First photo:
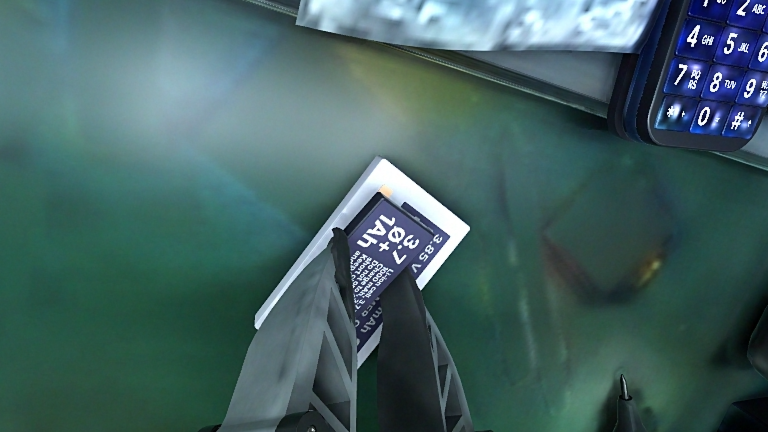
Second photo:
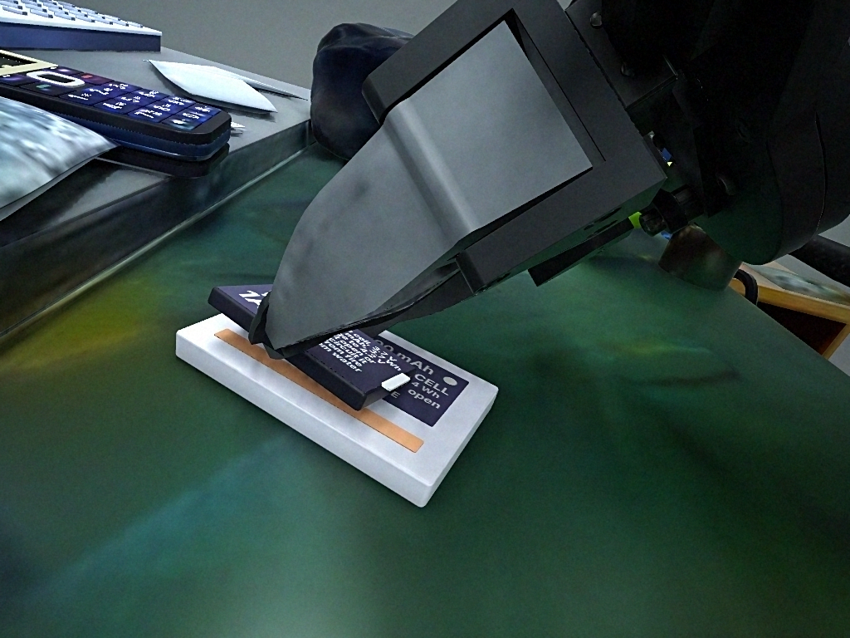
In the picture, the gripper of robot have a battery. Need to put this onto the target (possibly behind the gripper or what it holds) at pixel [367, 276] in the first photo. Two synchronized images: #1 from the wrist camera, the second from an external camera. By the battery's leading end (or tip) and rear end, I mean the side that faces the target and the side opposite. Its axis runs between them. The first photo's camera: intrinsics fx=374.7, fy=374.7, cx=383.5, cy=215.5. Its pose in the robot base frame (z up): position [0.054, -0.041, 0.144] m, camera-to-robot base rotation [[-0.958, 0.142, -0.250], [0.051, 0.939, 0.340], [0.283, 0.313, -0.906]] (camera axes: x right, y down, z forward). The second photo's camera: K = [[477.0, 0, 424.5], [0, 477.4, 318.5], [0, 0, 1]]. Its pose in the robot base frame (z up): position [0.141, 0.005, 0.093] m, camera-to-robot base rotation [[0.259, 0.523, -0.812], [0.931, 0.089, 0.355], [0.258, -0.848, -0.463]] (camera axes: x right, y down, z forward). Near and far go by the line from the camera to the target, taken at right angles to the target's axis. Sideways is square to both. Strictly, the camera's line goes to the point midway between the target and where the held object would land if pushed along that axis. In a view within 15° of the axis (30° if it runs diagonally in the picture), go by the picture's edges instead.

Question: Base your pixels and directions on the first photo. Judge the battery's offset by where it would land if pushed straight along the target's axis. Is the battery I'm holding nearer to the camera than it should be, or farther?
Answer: It's nearer than it should be.
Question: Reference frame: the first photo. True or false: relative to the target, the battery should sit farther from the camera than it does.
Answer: True
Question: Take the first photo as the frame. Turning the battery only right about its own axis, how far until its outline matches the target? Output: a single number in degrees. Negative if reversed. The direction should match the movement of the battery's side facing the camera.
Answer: -1
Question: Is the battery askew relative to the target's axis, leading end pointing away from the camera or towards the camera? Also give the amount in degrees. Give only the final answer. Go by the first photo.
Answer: 16° towards
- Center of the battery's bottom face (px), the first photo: [360, 260]
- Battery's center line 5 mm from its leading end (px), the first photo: [365, 268]
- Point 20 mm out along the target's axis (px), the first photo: [381, 301]
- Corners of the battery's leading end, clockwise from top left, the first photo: [377, 189], [430, 228], [346, 318], [284, 294]
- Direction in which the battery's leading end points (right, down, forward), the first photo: [-0.40, -0.52, 0.76]
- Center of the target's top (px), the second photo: [348, 360]
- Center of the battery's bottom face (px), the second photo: [314, 345]
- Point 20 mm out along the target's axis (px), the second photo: [360, 303]
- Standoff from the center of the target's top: 7.3 mm
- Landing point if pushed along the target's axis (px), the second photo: [310, 366]
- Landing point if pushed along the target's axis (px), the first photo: [356, 252]
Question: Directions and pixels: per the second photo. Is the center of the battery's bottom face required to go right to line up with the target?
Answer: Yes
